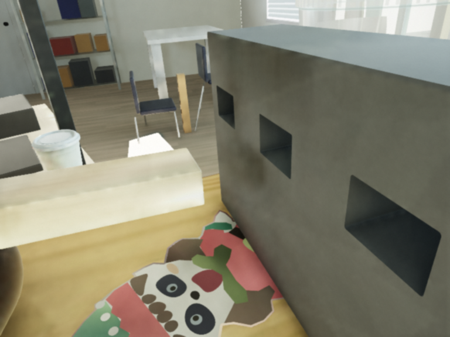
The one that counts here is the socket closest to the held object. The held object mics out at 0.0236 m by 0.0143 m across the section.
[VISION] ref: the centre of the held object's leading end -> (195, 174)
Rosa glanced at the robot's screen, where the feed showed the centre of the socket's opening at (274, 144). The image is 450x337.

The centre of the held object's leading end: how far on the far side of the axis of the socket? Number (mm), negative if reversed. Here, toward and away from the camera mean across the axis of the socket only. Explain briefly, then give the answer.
Leading end at (195, 174), socket at (274, 144)
Gap along the axis ≈ 32.9 mm
Pushed straight in, it lands at (272, 157)
Its miss has a component of 4.7 px away from the camera
Scale that way ≈ 1.01 px/mm
Offset = 4.7 / 1.01 = 4.7 mm
=> 4.7
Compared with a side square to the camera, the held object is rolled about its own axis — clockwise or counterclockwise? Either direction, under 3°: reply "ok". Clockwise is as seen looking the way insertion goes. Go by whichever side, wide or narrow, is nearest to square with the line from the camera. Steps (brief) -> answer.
Across its leading end, its midline runs from (193, 157) to (196, 190)
Square to the camera, that would run from (191, 156) to (198, 192)
So it's rolled about 27° clockwise
=> Clockwise
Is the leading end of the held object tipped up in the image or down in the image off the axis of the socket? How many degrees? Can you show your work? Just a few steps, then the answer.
Leading end at (195, 174)
50 mm back along its center line: (55, 201)
If it were straight, that would be at (56, 205)
The difference has a component of 4.0 px up in the image
At about 2.88 px/mm, that's 4.0 / 2.88 = 1.4 mm
Its rear end leans asin(1.4 / 50) = 2° that way, so its leading end points down in the image
=> Down, 2°
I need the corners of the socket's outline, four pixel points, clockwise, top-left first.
(259, 113), (292, 134), (290, 179), (260, 152)
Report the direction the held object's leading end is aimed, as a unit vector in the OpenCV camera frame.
[0.94, -0.18, 0.27]
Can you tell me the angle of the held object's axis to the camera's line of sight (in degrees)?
80°
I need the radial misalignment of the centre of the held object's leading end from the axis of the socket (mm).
6.7 mm
